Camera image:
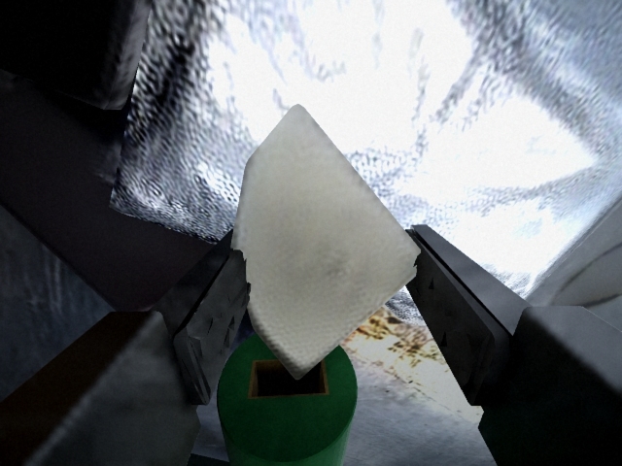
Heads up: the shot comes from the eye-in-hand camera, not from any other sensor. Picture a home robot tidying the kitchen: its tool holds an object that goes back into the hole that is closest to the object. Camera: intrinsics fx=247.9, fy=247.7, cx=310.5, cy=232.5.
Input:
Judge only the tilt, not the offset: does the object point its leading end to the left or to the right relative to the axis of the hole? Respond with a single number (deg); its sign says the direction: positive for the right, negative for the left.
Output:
-0.7
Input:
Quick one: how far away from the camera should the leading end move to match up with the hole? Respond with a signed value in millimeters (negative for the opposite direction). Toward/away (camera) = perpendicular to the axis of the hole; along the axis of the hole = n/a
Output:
0
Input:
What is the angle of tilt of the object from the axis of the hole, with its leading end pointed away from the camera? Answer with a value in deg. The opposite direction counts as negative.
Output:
-3.6
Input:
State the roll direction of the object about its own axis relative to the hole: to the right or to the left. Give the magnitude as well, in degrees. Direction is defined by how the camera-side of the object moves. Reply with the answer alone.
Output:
6.8° left
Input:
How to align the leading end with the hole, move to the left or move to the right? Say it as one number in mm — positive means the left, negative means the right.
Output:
+3
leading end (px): [298, 364]
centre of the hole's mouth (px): [288, 376]
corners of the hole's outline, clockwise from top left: [255, 361], [321, 358], [325, 392], [251, 397]
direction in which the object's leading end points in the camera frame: [-0.05, 0.91, 0.40]
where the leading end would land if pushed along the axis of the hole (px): [298, 377]
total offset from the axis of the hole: 3 mm
